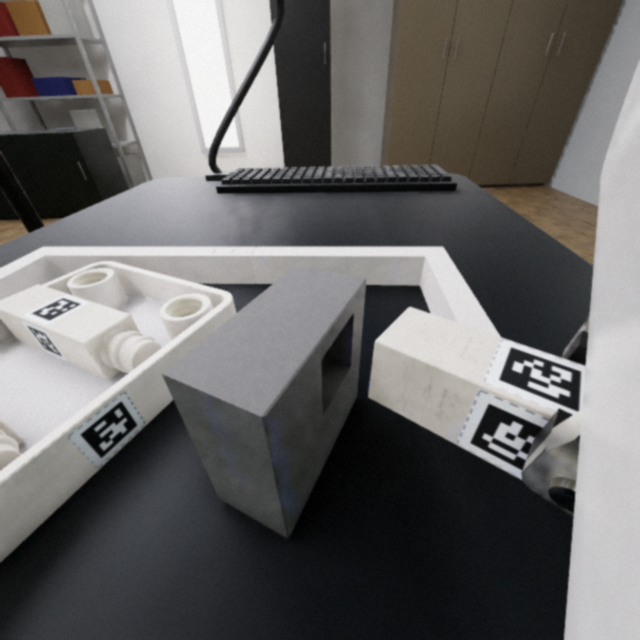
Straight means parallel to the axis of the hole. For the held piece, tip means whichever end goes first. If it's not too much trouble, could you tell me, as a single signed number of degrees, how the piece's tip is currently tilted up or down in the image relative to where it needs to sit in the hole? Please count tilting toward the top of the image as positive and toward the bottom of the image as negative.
+8°
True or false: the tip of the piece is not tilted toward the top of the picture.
False
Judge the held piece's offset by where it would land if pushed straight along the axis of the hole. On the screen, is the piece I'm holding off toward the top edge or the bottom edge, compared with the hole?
top
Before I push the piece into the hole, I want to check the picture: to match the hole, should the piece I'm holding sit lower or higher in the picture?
lower
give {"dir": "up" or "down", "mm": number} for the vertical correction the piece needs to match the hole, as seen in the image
{"dir": "down", "mm": 10.8}
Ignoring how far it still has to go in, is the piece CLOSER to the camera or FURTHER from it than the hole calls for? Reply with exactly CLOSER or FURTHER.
FURTHER
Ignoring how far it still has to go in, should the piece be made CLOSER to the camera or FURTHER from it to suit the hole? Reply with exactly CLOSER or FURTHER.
CLOSER
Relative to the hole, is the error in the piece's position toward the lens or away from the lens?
Away from the lens
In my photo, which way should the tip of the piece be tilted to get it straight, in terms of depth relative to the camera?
Toward the camera
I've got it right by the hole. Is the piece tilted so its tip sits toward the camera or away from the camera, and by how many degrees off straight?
Tip away from the camera, 8°
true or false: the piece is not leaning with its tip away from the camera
false
